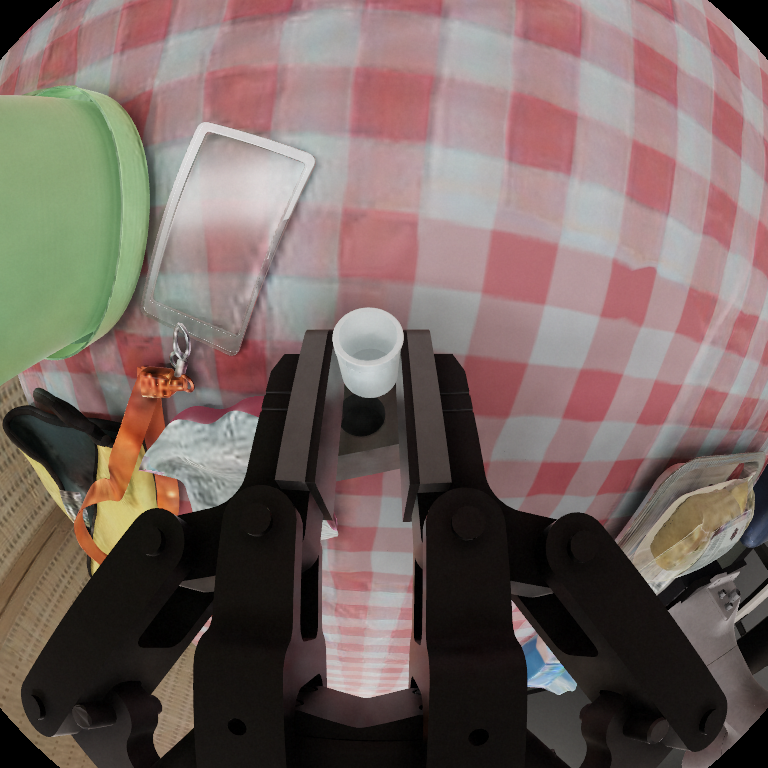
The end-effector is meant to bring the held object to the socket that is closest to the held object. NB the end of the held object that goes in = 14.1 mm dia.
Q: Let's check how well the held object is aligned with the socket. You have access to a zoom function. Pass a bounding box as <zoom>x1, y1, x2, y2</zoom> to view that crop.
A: <zoom>240, 280, 460, 500</zoom>
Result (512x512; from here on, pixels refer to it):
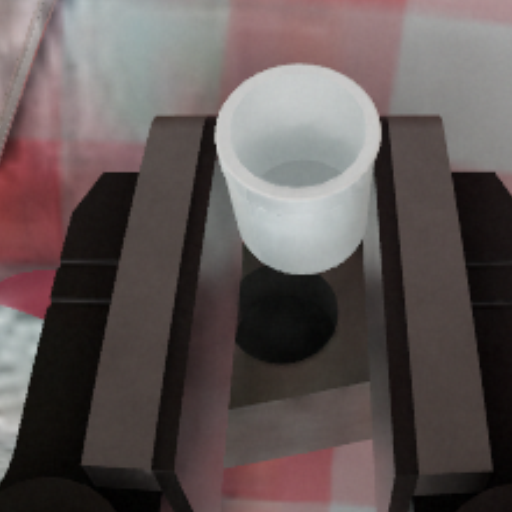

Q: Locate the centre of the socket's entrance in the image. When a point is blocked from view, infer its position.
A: [282, 312]

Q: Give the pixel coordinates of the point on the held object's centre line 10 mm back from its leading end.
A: [300, 170]

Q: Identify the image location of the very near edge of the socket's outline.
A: [287, 363]

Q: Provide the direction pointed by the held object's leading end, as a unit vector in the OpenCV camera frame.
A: [-0.01, 0.43, 0.90]

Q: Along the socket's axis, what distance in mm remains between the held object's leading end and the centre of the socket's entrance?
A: 27.3 mm

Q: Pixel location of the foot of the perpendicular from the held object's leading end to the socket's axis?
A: [267, 203]

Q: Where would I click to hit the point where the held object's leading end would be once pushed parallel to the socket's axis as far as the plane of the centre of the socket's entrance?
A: [310, 324]

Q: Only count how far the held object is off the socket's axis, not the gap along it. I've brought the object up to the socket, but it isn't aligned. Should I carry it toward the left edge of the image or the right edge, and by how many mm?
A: The left edge, 3.6 mm

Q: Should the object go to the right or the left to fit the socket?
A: It should go to the left.

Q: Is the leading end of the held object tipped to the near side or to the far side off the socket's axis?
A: far side

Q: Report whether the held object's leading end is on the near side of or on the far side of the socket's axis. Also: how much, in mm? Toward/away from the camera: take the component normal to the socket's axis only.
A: 2.4 mm to the near side

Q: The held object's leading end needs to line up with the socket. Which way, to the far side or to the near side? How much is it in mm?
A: 2.4 mm to the far side
